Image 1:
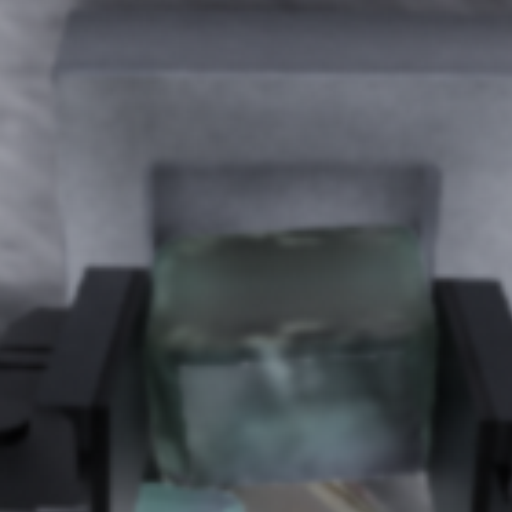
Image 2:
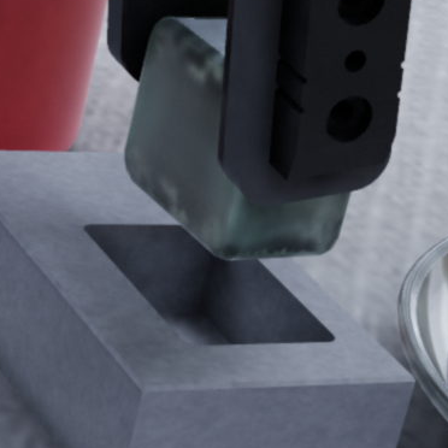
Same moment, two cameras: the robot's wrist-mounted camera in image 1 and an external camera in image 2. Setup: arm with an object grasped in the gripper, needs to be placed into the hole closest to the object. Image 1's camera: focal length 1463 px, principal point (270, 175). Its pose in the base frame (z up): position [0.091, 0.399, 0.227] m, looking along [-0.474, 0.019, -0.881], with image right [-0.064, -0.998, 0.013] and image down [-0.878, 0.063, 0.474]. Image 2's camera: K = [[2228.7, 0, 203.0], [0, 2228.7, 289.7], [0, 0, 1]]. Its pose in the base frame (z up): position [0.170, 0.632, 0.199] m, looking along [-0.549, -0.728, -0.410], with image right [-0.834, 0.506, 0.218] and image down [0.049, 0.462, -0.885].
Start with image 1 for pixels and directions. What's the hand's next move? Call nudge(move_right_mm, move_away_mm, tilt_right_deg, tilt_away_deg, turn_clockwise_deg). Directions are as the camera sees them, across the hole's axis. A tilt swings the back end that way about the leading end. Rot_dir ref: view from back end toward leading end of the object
nudge(0.4, 0.1, 1, 0, 5)
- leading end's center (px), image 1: (290, 290)
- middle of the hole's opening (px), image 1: (291, 246)
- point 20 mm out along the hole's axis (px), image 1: (295, 337)
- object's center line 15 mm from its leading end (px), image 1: (292, 363)
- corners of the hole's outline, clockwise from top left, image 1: (142, 159), (443, 162), (429, 327), (147, 325)
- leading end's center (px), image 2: (223, 217)
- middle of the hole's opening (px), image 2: (206, 281)
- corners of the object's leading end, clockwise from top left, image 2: (118, 174), (224, 171), (331, 261), (221, 267)
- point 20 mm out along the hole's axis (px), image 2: (237, 153)
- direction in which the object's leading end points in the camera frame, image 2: [-0.22, 0.88, 0.42]
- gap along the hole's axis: 10.3 mm
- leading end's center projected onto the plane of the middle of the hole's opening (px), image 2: (206, 282)
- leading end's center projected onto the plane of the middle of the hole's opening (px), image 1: (288, 245)
